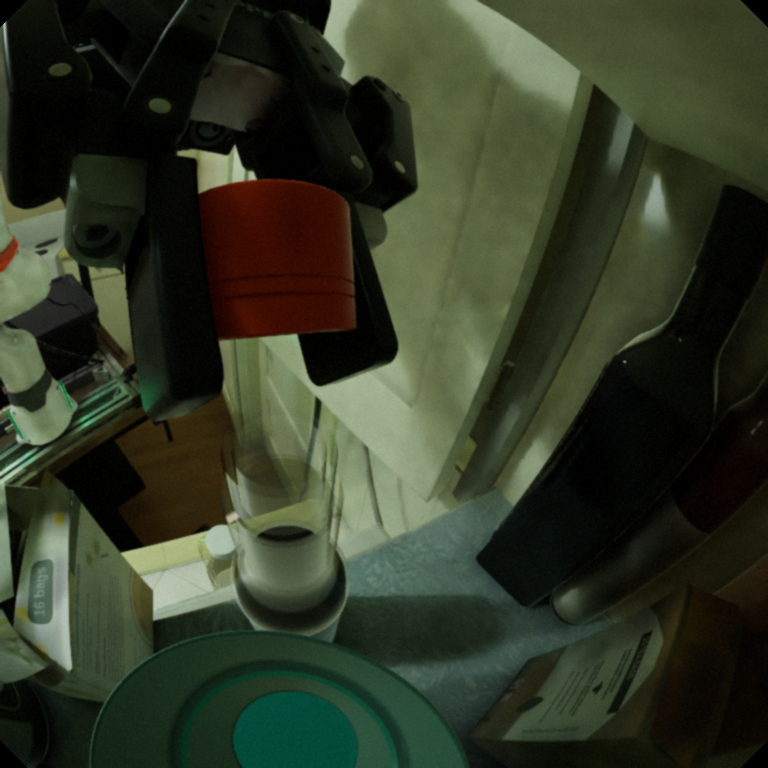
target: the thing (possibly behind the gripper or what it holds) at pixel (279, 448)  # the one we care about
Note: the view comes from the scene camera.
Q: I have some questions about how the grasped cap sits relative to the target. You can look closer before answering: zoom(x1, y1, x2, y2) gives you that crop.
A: zoom(100, 180, 490, 570)
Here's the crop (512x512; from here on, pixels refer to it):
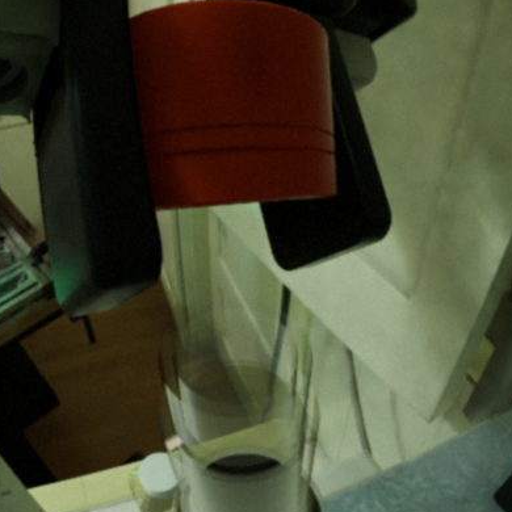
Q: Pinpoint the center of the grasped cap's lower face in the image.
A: (218, 205)
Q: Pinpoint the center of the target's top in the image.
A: (235, 352)
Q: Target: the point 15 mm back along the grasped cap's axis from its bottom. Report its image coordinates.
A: (214, 94)
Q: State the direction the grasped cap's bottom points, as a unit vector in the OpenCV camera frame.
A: [0.05, 0.99, 0.15]
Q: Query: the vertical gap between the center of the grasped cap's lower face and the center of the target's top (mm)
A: 26.7
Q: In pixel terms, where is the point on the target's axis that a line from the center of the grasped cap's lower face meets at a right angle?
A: (232, 214)
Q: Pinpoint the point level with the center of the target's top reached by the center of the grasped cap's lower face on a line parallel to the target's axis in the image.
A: (224, 342)
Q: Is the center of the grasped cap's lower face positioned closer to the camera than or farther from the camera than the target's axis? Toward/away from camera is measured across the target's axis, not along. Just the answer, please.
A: Farther
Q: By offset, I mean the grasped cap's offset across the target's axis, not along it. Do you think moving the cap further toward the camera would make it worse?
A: No
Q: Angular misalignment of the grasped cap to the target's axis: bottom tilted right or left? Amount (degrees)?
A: 4° right
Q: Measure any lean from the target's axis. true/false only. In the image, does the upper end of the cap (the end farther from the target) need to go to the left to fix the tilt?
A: false
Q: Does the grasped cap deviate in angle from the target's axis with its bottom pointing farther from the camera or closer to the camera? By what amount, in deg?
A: 32° closer
